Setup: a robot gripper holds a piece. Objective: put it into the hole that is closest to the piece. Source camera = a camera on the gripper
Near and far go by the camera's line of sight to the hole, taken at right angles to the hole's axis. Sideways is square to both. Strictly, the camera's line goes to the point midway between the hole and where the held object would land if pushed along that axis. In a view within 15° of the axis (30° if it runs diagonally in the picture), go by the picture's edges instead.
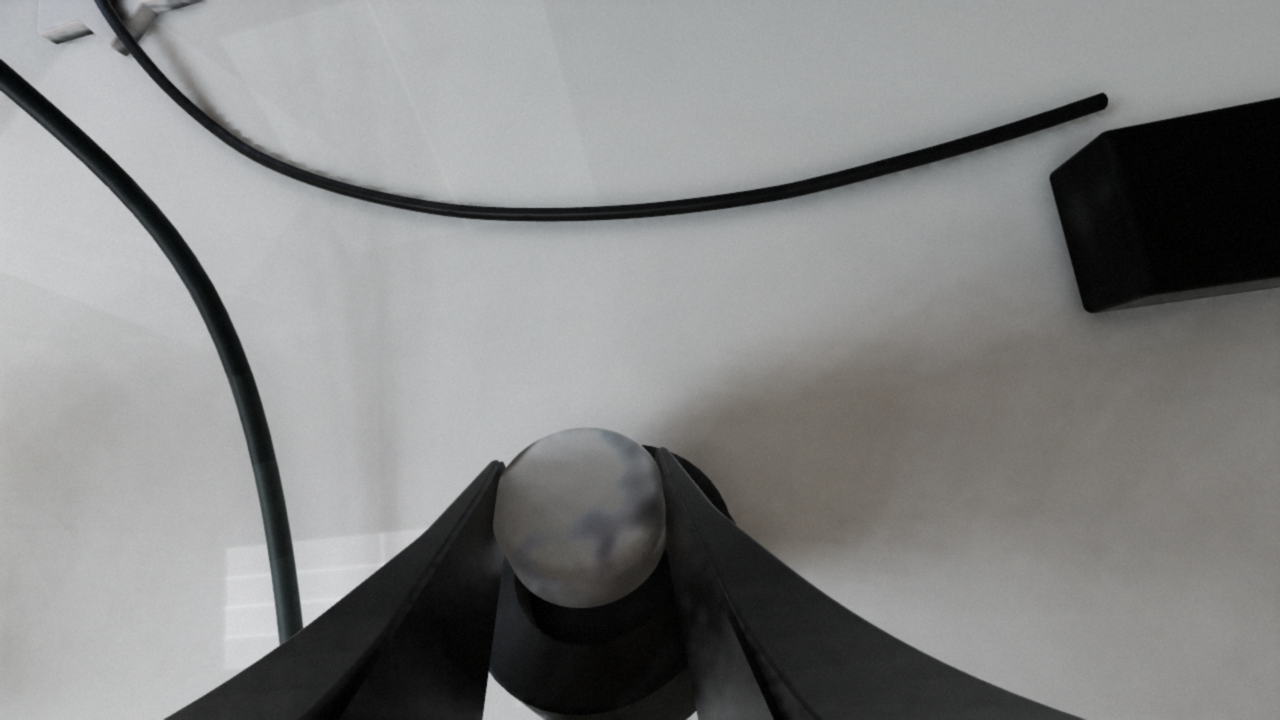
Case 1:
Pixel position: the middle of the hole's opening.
(597, 551)

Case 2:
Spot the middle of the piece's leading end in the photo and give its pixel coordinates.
(588, 526)

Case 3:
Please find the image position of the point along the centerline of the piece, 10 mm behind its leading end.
(583, 506)

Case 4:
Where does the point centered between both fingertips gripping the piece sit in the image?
(576, 463)

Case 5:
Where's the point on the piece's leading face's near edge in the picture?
(628, 596)

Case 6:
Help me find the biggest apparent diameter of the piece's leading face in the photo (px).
164

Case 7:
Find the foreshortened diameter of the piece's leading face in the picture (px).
143

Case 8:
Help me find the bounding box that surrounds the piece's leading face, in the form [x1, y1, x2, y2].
[507, 461, 668, 609]

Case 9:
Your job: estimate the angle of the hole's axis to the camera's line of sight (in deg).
34

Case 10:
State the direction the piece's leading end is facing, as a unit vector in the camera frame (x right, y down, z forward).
[0.05, 0.73, 0.68]

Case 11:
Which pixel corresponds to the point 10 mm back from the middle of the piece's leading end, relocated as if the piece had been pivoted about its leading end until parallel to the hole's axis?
(575, 505)

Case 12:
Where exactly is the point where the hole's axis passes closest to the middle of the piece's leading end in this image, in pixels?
(587, 534)

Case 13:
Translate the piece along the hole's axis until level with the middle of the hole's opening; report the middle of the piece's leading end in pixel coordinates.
(598, 543)

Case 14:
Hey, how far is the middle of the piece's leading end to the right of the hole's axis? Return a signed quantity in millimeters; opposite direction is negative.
1.1

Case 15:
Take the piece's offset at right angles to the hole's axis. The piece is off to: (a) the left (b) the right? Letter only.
b

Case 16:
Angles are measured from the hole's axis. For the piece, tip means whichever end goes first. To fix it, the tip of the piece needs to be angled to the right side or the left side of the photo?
It needs to be angled to the right side.

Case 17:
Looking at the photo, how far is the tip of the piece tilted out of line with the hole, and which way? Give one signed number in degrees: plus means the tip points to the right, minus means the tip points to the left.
-9°

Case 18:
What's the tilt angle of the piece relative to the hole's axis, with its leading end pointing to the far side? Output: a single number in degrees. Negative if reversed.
8

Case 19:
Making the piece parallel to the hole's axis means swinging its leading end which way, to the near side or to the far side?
Near side

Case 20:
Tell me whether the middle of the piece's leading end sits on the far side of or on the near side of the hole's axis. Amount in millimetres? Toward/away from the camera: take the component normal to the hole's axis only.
1.8 mm to the far side

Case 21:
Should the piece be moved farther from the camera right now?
No
